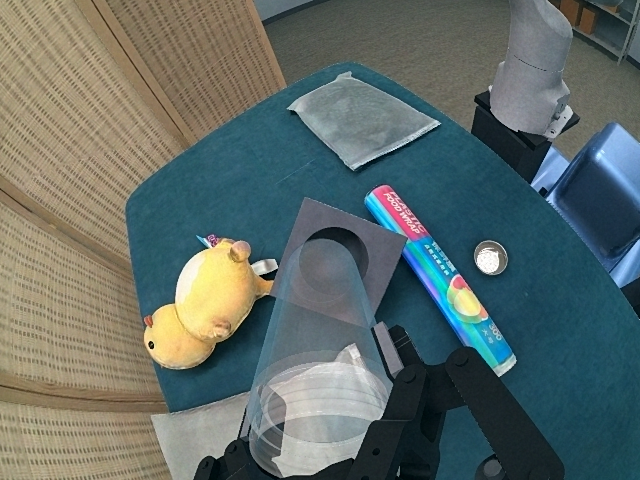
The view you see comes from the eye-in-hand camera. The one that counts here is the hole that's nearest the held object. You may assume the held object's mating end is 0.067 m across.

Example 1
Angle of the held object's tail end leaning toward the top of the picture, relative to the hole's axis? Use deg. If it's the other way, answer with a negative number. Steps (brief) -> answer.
Leading end at (321, 271)
50 mm back along its center line: (321, 295)
If it were straight, that would be at (322, 288)
The difference has a component of 7.8 px toward the bottom of the picture
At about 1.21 px/mm, that's 7.8 / 1.21 = 6.4 mm
Its tail end leans asin(6.4 / 50) = 7° that way, so its leading end points toward the top of the picture
Final answer: -7
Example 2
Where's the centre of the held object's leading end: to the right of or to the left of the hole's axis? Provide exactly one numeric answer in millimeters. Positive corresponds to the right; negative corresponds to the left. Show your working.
Leading end at (321, 271), hole at (334, 261)
Gap along the axis ≈ 15.8 mm
Pushed straight in, it lands at (320, 267)
Its miss has a component of 13.2 px to the left
Scale that way ≈ 1.0 px/mm
Offset = 13.2 / 1.0 = 13.2 mm
Final answer: -13.2
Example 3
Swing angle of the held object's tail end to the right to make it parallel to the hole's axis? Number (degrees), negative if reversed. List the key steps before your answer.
Leading end at (321, 271)
50 mm back along its center line: (321, 295)
If it were straight, that would be at (322, 288)
The difference has a component of 0.5 px to the left
At about 1.28 px/mm, that's 0.5 / 1.28 = 0.4 mm
Its tail end leans asin(0.4 / 50) = 0° that way
Final answer: 0
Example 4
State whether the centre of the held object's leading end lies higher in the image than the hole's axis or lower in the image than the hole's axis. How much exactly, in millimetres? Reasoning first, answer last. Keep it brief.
Leading end at (321, 271), hole at (334, 261)
Gap along the axis ≈ 15.8 mm
Pushed straight in, it lands at (320, 267)
Its miss has a component of 5.8 px toward the bottom of the picture
Scale that way ≈ 0.97 px/mm
Offset = 5.8 / 0.97 = 6.0 mm
Final answer: 6.0 mm lower
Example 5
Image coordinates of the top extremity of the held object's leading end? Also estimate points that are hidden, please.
(321, 238)
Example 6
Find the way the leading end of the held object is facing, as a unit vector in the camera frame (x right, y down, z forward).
[-0.01, -0.27, 0.96]
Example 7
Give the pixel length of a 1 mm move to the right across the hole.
1.0
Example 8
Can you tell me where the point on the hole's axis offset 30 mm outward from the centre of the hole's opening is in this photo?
(336, 269)
